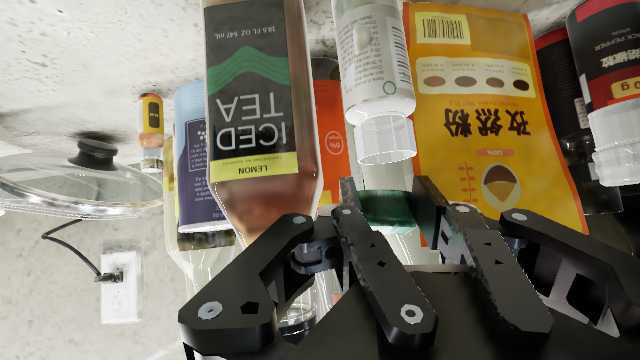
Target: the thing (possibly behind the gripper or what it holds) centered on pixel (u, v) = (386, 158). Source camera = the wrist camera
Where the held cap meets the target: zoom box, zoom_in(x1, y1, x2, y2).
zoom_in(330, 140, 460, 270)
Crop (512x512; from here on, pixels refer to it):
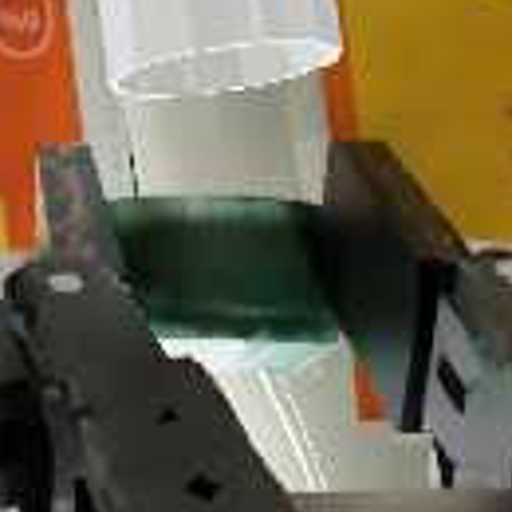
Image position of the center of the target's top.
(221, 71)
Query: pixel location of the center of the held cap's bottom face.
(191, 210)
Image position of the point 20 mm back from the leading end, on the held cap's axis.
(193, 349)
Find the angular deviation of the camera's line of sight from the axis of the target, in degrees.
78.8°
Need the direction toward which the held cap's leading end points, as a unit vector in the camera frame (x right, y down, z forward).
[0.01, -0.99, 0.15]
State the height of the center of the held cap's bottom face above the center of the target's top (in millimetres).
19.2 mm
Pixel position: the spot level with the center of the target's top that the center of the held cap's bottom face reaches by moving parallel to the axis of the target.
(174, 81)
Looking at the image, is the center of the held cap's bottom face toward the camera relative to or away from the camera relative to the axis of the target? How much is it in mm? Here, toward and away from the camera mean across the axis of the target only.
Unclear from this view: somewhere between 3.0 mm toward and 10.0 mm away. I'd look again from closer, or from another side.
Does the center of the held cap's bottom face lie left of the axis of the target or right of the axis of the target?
Left
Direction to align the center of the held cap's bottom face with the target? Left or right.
Right
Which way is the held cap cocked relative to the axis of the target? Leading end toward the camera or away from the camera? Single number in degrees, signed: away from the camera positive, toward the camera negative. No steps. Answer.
1.5
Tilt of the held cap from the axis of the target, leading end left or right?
Right
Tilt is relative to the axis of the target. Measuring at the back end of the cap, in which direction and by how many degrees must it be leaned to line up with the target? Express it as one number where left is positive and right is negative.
-6.7°
